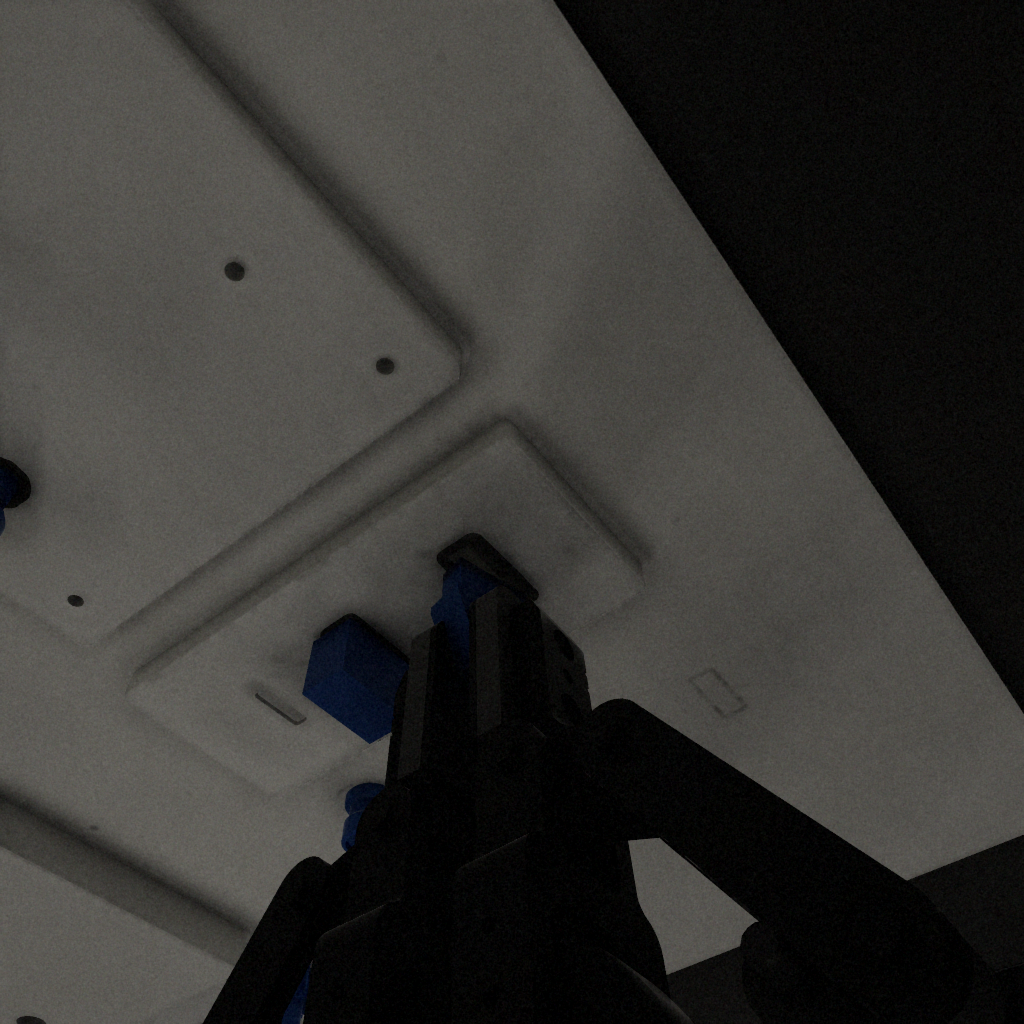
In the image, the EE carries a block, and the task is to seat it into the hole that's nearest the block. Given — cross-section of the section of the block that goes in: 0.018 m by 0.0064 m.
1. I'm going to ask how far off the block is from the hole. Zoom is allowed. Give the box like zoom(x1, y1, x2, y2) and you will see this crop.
zoom(390, 500, 550, 660)
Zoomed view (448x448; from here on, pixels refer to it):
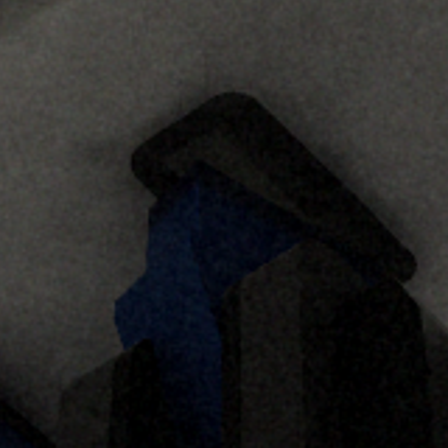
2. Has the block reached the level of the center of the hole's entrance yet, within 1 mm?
yes
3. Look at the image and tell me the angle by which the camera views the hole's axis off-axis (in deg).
40 degrees
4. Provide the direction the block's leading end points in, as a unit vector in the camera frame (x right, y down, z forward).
[-0.03, -0.59, 0.80]
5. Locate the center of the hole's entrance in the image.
(276, 215)
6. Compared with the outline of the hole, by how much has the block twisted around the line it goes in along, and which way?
Anticlockwise, 14°.
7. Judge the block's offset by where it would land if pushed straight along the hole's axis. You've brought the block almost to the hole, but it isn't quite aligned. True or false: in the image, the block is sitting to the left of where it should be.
True
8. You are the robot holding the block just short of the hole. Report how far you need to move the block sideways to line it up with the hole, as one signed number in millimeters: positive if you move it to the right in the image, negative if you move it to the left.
+1 mm
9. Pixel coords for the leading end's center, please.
(266, 238)
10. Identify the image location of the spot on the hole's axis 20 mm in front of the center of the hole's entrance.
(278, 398)
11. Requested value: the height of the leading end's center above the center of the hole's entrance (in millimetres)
0 mm
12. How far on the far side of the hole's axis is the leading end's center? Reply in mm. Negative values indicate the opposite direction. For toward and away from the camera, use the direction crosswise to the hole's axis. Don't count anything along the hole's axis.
2
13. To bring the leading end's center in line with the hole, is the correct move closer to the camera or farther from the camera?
closer
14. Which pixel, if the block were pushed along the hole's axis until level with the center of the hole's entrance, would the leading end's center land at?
(266, 235)
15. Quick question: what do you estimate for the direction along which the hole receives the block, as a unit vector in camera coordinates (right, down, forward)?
[-0.03, -0.59, 0.81]
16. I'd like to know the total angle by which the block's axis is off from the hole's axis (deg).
1 degree
